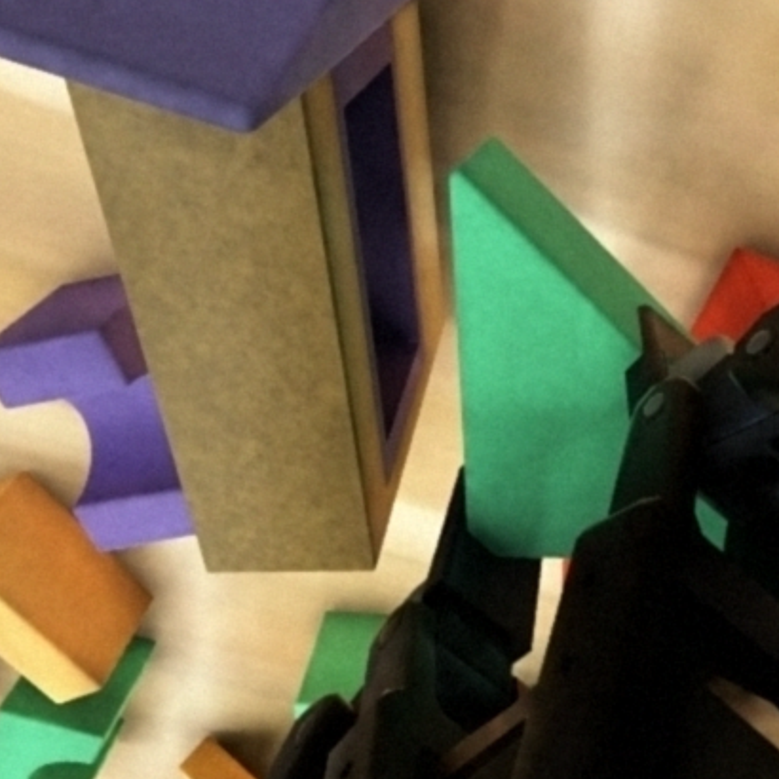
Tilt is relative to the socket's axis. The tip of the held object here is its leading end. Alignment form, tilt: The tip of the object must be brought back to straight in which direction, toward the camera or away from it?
The tip must be brought back 4° toward the camera.
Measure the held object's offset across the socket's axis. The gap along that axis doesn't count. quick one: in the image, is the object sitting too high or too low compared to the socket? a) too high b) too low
b
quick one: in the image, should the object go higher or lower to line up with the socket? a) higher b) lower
a
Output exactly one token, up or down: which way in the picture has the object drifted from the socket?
down
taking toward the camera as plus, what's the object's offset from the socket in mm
+19 mm
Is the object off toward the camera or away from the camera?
toward the camera
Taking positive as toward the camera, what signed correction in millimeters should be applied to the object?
-19 mm
